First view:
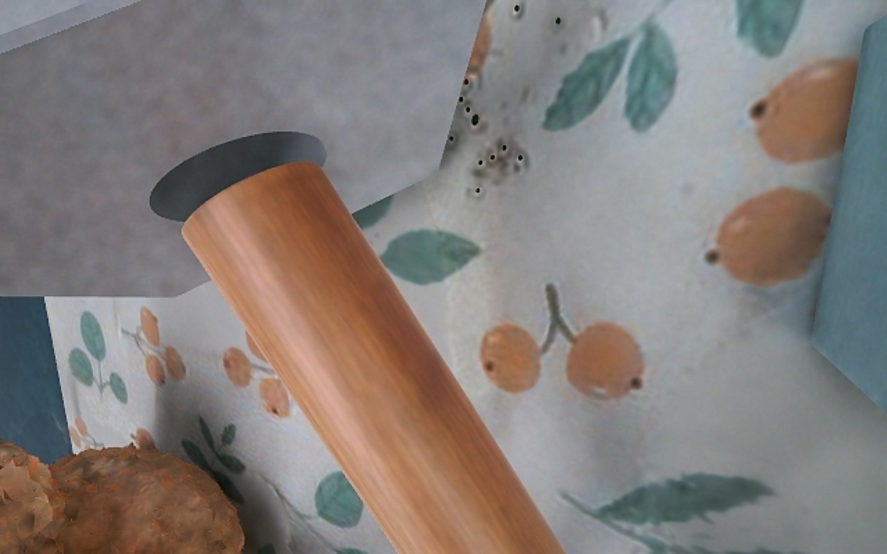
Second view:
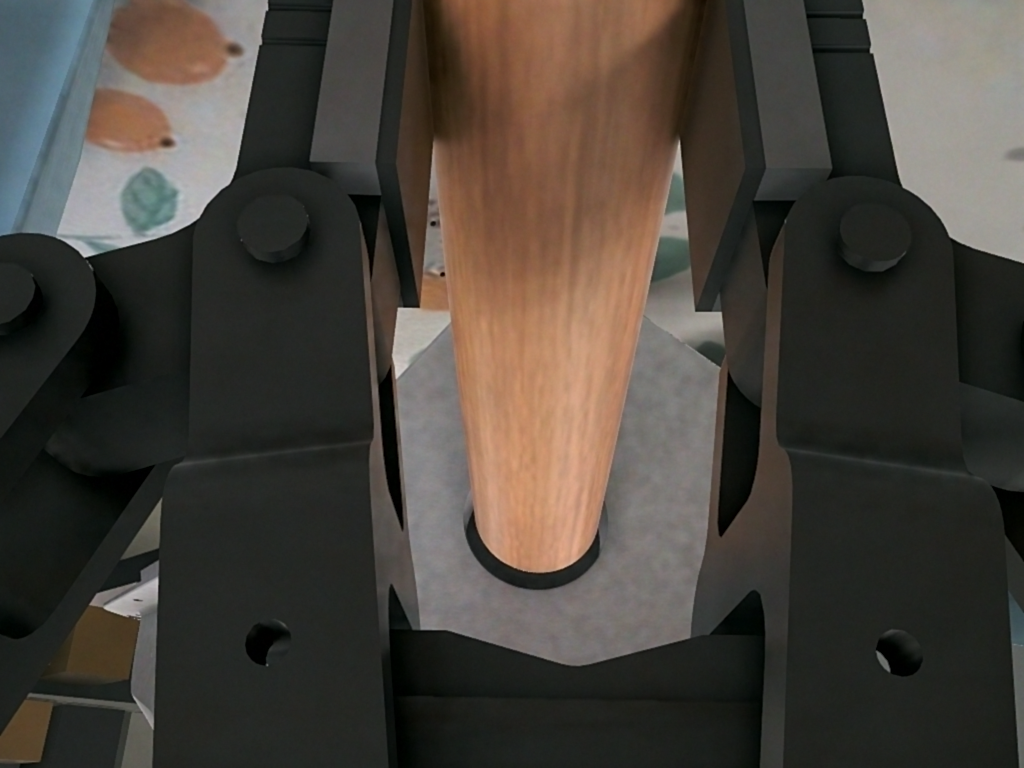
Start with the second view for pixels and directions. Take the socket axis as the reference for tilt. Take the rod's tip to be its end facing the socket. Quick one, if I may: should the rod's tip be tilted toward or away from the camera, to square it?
Away
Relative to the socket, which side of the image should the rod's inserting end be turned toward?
Left
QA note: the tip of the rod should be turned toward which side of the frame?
Left
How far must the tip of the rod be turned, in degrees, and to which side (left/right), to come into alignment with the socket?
2 degrees, left
